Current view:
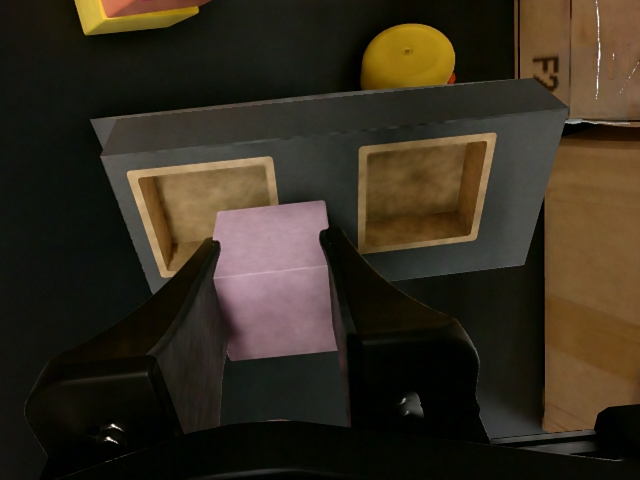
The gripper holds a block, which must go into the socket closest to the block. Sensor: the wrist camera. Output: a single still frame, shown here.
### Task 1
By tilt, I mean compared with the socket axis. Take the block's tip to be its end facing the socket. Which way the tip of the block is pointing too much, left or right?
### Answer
It points too much to the right.
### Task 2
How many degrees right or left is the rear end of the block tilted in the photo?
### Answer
3° left.
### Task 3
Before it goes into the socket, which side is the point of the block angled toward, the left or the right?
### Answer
It's angled toward the right.
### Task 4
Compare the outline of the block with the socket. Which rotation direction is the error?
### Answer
Counterclockwise
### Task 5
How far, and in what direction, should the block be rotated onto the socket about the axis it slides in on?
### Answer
2 degrees clockwise
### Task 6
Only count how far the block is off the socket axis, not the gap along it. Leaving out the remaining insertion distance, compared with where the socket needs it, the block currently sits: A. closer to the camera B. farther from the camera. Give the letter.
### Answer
B
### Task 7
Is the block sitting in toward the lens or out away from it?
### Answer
out
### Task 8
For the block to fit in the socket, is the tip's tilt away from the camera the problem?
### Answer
Yes
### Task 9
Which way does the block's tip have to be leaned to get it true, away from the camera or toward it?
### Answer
Toward
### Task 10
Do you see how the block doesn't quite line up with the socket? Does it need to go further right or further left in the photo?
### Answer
It needs to go further left.
